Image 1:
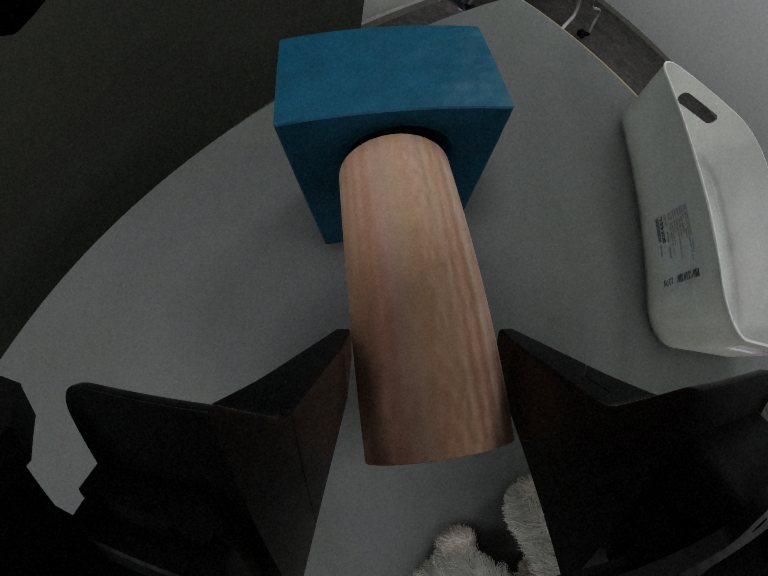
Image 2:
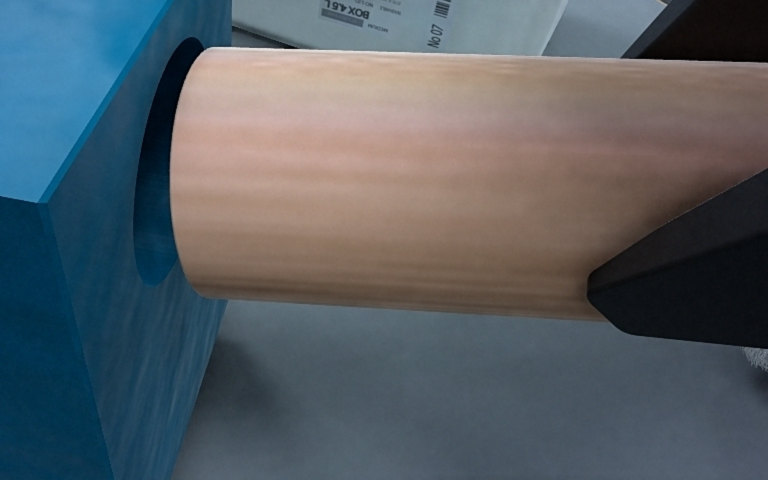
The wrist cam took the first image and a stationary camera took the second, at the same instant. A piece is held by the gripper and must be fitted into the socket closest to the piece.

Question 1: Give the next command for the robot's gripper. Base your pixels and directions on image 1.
Tilt the piece's back end 11° further from the camera, pivoting on its leading end. Move the piece 3 mm to the right and 2 mm further from the camera. Then push it straight in.
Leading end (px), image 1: (394, 173)
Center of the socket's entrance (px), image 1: (398, 159)
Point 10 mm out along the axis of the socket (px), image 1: (402, 180)
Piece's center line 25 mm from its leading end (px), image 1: (403, 225)
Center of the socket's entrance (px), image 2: (177, 164)
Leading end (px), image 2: (216, 174)
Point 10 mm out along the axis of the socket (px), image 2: (232, 174)
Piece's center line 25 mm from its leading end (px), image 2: (356, 180)
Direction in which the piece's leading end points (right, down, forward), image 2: [-0.99, -0.05, 0.09]
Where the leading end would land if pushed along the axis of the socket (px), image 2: (171, 166)
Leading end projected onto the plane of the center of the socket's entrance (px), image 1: (391, 157)

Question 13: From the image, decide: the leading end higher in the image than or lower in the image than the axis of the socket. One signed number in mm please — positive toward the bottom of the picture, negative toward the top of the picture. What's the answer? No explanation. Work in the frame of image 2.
+1
